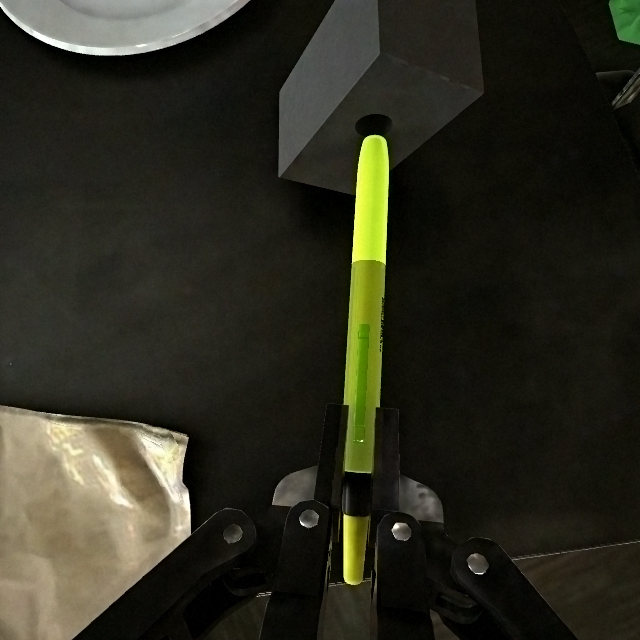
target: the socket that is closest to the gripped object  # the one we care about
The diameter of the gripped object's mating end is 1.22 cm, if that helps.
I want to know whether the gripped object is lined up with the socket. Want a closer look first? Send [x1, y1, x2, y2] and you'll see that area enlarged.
[270, 90, 450, 270]
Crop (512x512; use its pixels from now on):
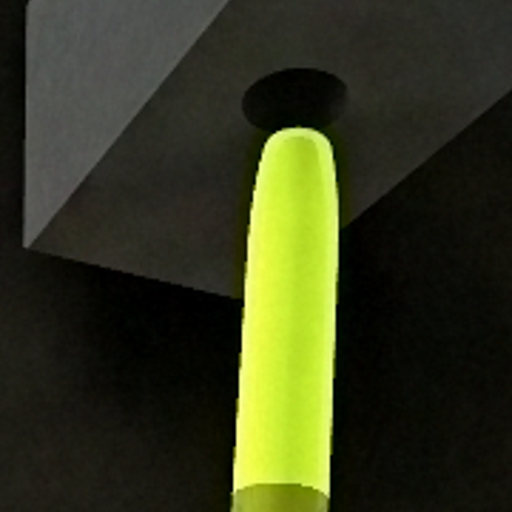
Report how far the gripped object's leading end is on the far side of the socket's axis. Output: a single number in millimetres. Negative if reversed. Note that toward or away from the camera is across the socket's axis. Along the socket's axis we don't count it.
+4
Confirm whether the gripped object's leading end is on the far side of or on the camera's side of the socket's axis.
far side
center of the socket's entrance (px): [295, 102]
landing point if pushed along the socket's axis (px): [297, 118]
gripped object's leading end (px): [298, 142]
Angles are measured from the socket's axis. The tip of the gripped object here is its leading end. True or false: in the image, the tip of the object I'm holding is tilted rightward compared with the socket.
True
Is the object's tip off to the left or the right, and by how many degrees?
The right, 5°
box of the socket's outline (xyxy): [241, 68, 349, 134]
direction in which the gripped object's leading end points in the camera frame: [0.07, -0.98, 0.20]
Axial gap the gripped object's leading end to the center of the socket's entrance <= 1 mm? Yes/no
no
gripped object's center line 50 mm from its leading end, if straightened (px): [311, 488]
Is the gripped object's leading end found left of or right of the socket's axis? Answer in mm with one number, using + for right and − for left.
0
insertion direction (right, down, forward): [-0.01, -0.97, 0.23]
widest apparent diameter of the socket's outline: 109 px
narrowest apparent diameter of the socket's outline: 66 px
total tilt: 5°
